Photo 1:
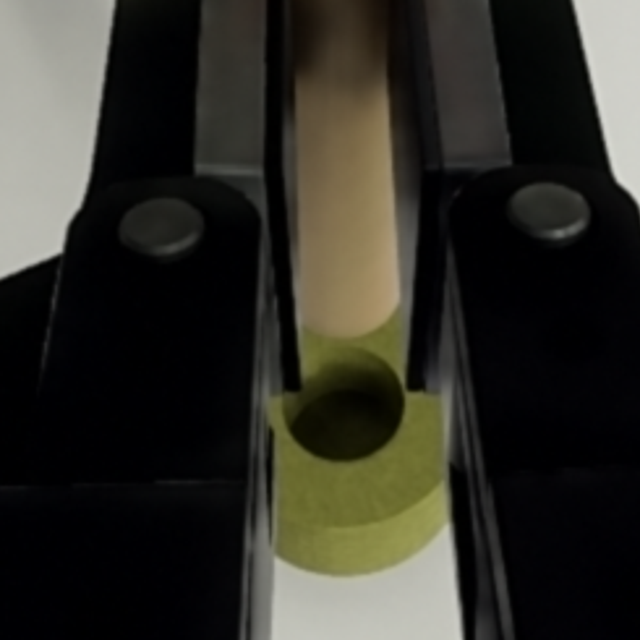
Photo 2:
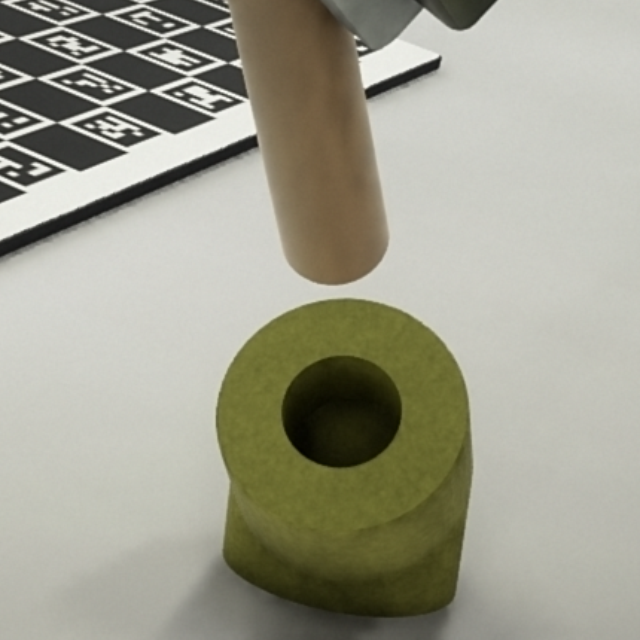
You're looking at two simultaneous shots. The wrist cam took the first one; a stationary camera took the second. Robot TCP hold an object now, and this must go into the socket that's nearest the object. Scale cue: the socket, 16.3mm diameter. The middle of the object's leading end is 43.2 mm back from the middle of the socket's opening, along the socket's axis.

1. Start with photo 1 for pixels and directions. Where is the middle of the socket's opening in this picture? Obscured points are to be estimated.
[343, 402]
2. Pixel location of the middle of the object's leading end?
[343, 284]
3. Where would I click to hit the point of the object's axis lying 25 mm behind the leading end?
[340, 169]
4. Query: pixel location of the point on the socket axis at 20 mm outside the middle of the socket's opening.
[339, 338]
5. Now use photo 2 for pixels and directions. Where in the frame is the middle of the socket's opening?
[341, 410]
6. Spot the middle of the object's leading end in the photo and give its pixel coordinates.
[335, 236]
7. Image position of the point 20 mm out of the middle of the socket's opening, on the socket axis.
[329, 347]
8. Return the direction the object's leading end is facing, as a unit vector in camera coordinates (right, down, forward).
[0.13, 0.54, 0.83]
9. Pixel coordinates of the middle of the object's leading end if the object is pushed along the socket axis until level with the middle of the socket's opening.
[360, 386]
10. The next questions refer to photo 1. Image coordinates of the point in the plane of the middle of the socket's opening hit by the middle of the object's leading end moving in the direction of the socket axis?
[350, 433]
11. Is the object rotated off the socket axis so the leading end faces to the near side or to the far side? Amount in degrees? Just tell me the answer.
0°
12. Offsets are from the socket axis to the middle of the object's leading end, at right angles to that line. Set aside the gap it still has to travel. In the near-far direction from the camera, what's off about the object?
It's too near the camera.
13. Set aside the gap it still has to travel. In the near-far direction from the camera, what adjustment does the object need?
Move it farther from the camera.
